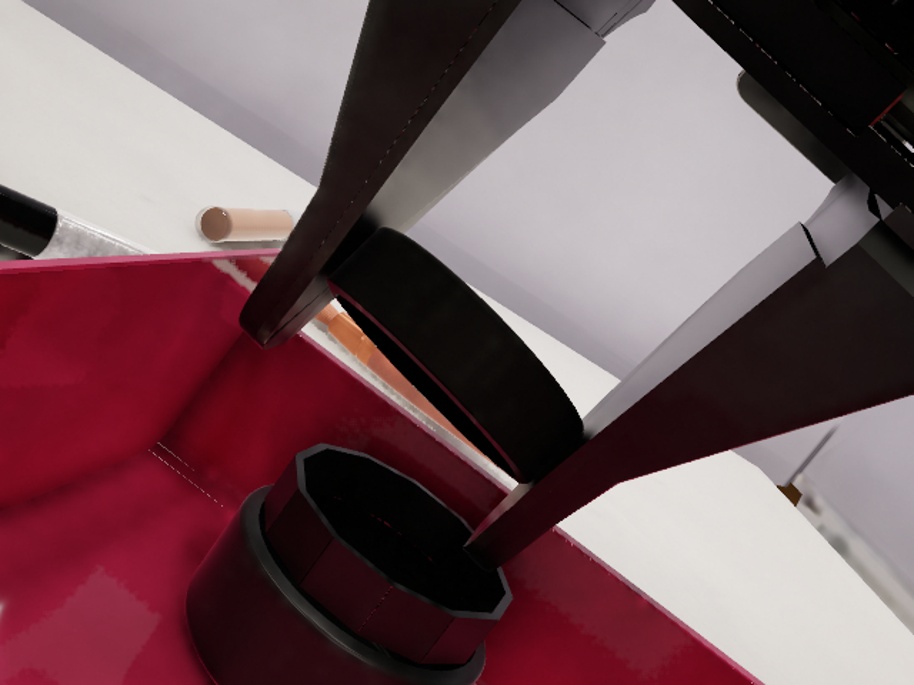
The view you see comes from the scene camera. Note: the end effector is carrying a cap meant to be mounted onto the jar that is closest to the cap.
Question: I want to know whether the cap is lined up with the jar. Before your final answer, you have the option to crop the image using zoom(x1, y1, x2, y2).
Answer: zoom(150, 195, 640, 685)
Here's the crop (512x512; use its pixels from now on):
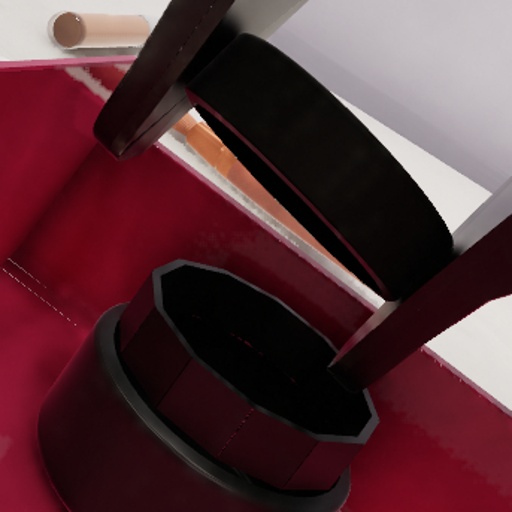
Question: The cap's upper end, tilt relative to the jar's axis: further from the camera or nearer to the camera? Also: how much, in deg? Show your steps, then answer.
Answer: If it were straight, the cap would be seen about 75° from end-on
It's seen about 94° from end-on
Its upper end leans 94 - 75 = 19° further from the camera, so its leading end points nearer to the camera
Answer: further, 19°
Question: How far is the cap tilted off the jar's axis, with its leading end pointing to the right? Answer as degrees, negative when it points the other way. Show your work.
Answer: Leading end at (287, 199)
10 mm back along its center line: (332, 155)
If it were straight, that would be at (323, 148)
The difference has a component of 10.3 px to the right
At about 6.44 px/mm, that's 10.3 / 6.44 = 1.6 mm
Its upper end leans asin(1.6 / 10) = 9° that way, so its leading end points to the left
Answer: -9
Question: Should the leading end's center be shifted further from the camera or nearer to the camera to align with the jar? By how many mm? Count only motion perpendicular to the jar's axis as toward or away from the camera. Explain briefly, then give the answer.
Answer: Leading end at (287, 199), jar at (267, 346)
Gap along the axis ≈ 18.2 mm
Pushed straight on, it lands at (222, 289)
Its miss has a component of 19.1 px further from the camera
Scale that way ≈ 2.34 px/mm
Offset = 19.1 / 2.34 = 8.2 mm
Answer: nearer, 8.2 mm
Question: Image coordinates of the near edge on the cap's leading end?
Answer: (297, 192)
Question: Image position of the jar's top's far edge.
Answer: (291, 307)
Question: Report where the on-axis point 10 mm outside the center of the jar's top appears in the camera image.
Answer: (304, 295)
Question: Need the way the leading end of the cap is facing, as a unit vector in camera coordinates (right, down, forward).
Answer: [-0.71, 0.69, -0.12]
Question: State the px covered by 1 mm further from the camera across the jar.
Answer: 2.5
